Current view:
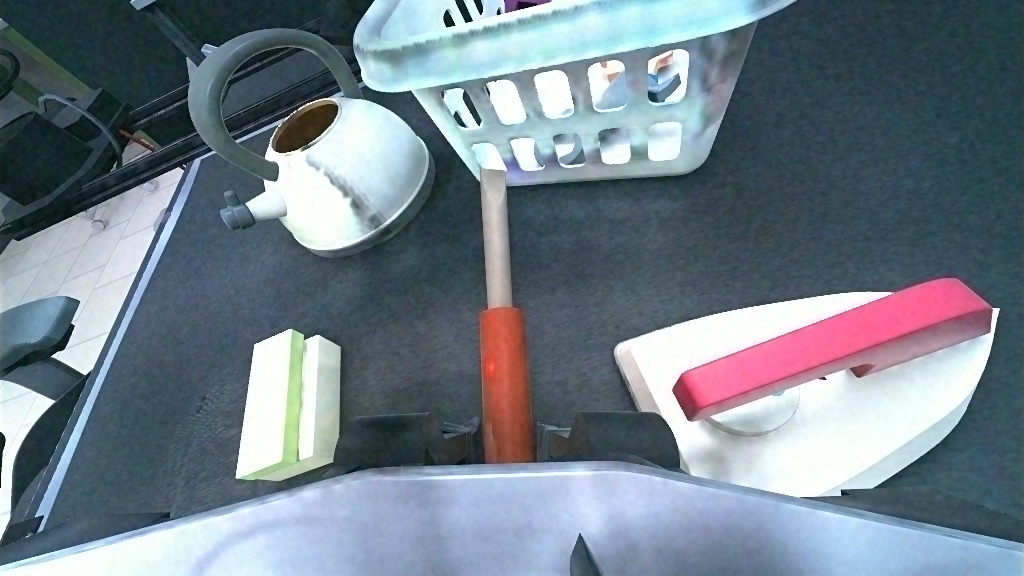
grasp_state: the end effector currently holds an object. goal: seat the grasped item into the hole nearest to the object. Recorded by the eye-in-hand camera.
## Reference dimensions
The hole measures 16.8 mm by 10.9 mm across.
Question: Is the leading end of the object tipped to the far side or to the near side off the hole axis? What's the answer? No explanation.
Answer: near side
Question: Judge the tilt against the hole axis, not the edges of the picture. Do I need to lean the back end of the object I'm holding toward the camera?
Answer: Yes.
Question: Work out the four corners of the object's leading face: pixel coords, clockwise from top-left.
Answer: (480, 166), (505, 169), (504, 173), (479, 171)
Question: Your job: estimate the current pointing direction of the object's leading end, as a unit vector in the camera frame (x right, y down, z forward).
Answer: [-0.07, -0.93, 0.36]
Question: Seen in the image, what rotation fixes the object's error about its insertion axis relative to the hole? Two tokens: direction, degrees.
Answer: anticlockwise 12
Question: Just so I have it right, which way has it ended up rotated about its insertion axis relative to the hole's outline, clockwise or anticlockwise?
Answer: Clockwise
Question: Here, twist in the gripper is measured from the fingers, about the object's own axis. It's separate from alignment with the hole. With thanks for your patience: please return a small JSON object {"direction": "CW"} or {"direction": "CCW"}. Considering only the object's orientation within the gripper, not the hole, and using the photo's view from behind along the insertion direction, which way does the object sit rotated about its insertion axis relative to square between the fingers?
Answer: {"direction": "CW"}
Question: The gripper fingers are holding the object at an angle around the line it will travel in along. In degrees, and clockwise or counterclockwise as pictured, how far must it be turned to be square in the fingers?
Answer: 12 degrees, counterclockwise
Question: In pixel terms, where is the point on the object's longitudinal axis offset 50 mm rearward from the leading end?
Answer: (497, 257)
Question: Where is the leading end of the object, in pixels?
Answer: (492, 170)
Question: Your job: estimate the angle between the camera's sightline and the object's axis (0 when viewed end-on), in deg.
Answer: 51°
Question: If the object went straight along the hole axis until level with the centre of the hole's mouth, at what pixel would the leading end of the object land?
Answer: (527, 10)
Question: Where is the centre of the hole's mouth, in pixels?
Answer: (526, 10)
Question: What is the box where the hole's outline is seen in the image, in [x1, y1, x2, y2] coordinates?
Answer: [515, 1, 538, 19]
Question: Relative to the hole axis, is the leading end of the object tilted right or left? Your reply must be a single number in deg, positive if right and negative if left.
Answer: -13
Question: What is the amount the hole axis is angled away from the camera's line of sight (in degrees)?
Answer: 26°
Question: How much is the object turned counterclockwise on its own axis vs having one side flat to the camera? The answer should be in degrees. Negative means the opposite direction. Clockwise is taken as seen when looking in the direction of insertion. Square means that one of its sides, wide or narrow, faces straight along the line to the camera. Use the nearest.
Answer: -12
